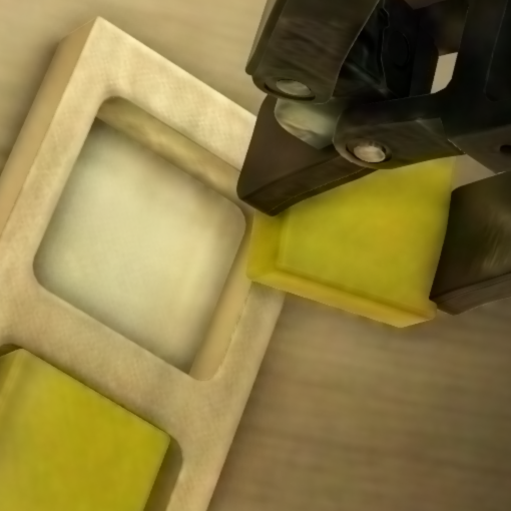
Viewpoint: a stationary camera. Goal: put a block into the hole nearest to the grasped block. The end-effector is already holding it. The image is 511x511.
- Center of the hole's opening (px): (159, 237)
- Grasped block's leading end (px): (335, 216)
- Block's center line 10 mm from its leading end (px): (367, 204)
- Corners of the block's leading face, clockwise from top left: (268, 101), (423, 156), (401, 330), (241, 279)
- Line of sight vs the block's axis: 36 degrees
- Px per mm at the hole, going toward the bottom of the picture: 5.7
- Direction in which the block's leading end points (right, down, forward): [-0.49, 0.22, 0.85]
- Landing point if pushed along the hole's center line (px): (268, 243)

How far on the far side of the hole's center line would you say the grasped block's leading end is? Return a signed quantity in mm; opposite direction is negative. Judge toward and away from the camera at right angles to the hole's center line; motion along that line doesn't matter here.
20.8

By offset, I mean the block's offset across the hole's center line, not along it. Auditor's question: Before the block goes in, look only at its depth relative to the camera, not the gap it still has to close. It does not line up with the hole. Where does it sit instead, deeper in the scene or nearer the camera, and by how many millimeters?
Deeper in the scene, 20.8 mm

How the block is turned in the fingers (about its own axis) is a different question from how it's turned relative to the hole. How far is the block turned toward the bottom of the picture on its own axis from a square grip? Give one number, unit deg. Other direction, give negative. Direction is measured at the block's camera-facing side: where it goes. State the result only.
10

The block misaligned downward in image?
Yes

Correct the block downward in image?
No

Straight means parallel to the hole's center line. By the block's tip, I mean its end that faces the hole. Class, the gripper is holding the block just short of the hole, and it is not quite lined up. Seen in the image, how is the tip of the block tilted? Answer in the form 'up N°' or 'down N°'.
up 2°

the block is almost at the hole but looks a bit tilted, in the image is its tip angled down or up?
its tip is angled up.

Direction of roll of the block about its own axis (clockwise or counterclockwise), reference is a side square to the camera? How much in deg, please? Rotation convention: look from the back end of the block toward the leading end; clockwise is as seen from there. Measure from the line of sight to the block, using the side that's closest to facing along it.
Clockwise, 32 degrees

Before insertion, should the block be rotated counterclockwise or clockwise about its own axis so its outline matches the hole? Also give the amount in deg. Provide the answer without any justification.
Clockwise, 14 degrees
